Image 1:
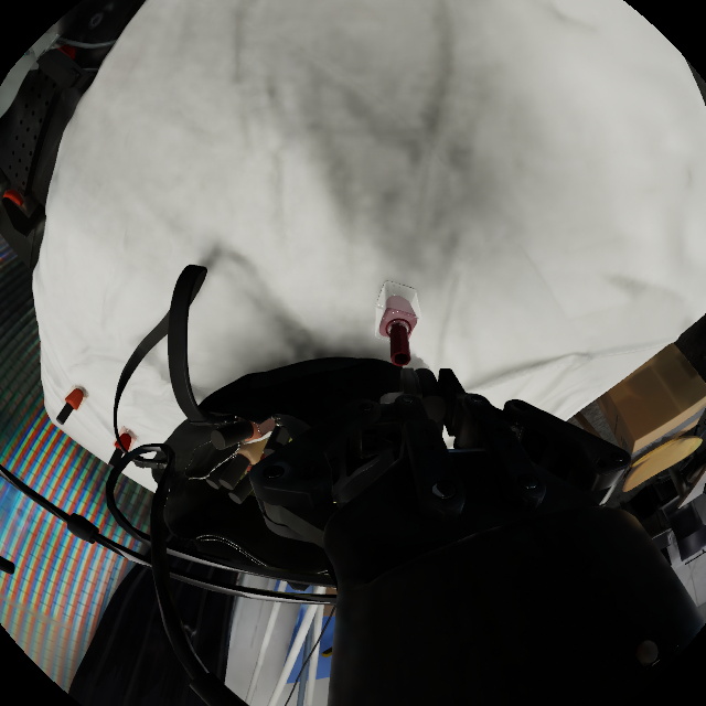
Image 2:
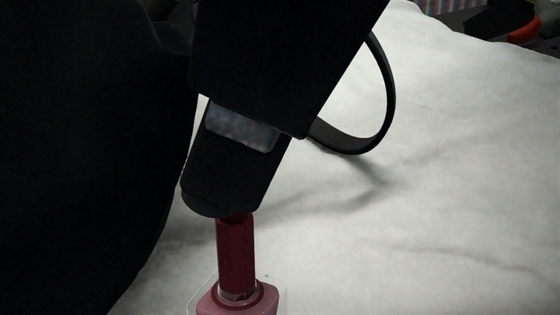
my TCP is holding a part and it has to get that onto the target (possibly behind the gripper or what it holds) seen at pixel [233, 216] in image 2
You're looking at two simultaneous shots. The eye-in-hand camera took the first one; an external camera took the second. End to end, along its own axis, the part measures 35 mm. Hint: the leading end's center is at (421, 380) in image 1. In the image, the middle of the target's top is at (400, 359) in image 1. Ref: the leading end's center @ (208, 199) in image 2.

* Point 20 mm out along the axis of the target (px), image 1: (402, 382)
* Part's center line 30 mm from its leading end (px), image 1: (430, 405)
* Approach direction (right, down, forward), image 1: [0.07, -0.65, 0.76]
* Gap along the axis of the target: 14 mm
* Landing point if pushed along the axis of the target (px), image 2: (211, 238)
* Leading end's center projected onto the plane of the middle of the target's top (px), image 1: (419, 364)
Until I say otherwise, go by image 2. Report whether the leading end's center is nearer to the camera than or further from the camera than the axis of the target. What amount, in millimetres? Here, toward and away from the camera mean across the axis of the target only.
Nearer, 11 mm
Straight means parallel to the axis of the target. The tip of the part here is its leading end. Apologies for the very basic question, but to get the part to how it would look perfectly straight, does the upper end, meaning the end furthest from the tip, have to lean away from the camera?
Yes
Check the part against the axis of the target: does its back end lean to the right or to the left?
Right
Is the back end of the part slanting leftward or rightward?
It slants rightward.
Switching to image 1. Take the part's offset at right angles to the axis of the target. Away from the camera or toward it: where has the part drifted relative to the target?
Away from it
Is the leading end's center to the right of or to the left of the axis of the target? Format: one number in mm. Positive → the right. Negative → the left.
11
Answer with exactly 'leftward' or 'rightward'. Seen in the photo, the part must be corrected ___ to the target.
leftward
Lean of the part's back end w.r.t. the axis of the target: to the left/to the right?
Right
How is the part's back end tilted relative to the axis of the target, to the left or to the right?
Right
